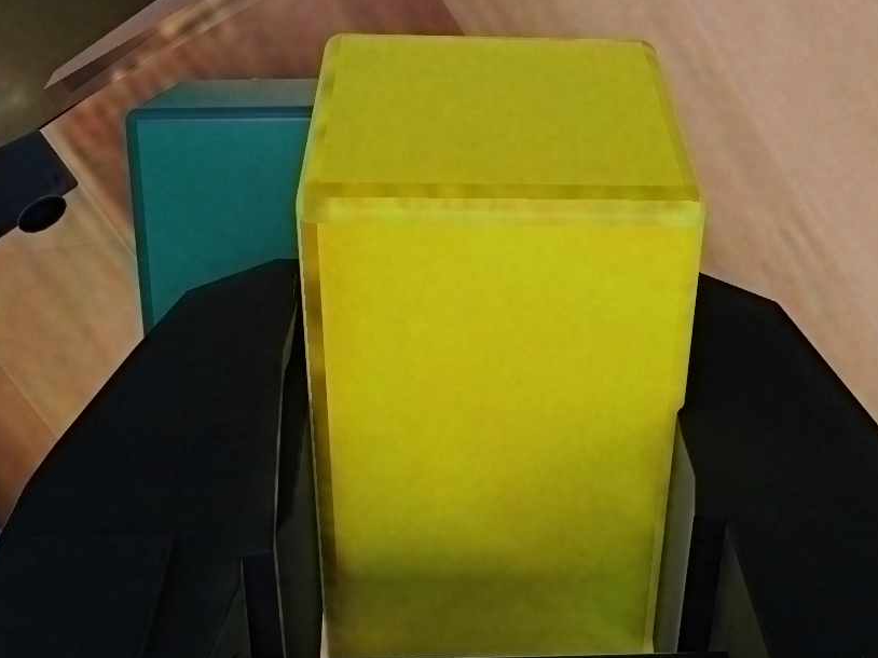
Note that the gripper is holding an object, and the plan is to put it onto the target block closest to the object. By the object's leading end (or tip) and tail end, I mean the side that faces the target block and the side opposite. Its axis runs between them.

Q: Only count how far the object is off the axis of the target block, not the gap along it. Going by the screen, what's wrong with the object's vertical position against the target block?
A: It's low
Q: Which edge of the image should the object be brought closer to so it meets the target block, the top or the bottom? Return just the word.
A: top
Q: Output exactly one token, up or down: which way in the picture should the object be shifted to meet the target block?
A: up
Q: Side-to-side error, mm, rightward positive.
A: 26.1 mm
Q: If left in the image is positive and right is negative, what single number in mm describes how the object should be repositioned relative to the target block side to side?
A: +26.1 mm
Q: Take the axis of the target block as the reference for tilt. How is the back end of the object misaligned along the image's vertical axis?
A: Tilted down
